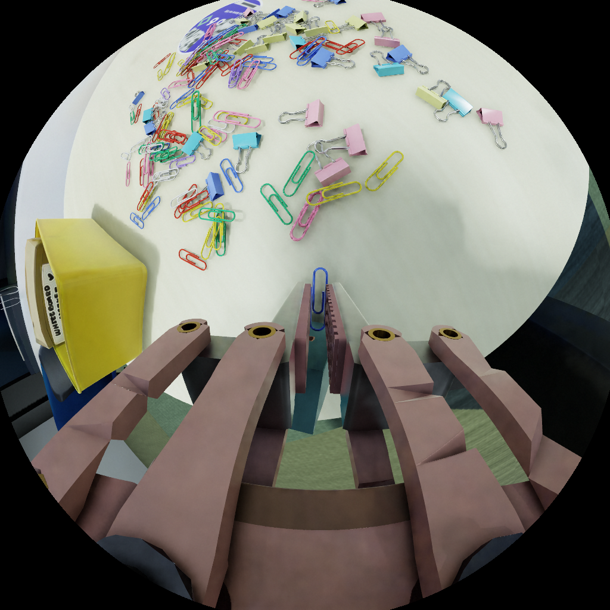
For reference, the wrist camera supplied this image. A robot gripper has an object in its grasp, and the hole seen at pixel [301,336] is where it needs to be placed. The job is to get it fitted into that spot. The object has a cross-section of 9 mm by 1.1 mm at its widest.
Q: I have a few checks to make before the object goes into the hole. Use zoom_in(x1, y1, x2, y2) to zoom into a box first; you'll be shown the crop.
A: zoom_in(270, 260, 370, 360)
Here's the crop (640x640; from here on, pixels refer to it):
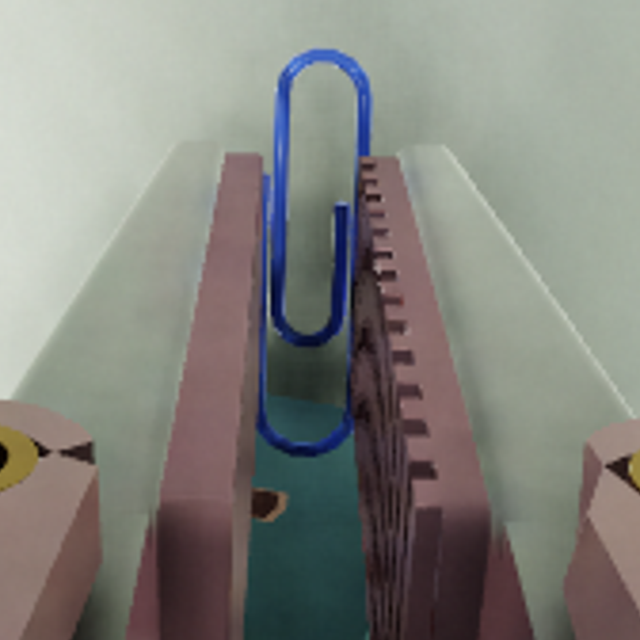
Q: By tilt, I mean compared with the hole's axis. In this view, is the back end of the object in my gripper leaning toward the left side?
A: Yes
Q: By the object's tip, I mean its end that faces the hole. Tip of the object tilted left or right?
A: Right
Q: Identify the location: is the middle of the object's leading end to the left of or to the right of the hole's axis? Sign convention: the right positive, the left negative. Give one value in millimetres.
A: +8.2
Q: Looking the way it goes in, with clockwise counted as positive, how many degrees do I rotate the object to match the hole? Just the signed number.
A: +9.8
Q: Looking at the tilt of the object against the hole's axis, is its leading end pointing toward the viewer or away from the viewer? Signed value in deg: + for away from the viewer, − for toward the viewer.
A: +0.5
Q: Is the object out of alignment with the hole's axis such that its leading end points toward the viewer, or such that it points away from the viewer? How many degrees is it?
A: 0.5° away
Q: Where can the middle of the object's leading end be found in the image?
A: [303, 456]
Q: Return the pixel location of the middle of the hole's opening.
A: [199, 491]
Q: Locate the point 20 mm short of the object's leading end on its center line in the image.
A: [310, 220]
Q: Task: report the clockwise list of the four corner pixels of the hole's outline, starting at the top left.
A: [134, 465], [284, 494], [269, 519], [113, 488]
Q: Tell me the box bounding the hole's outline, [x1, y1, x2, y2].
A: [113, 465, 284, 519]
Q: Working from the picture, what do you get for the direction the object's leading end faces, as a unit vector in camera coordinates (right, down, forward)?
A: [-0.01, 0.96, 0.28]
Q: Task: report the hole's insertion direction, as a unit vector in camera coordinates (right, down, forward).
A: [-0.09, 0.96, 0.27]
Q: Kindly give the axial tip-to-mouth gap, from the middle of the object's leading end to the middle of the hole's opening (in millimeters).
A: 4.1
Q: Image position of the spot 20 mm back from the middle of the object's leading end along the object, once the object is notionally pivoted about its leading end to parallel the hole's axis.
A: [330, 221]
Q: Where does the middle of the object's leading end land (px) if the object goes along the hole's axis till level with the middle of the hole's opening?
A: [297, 501]
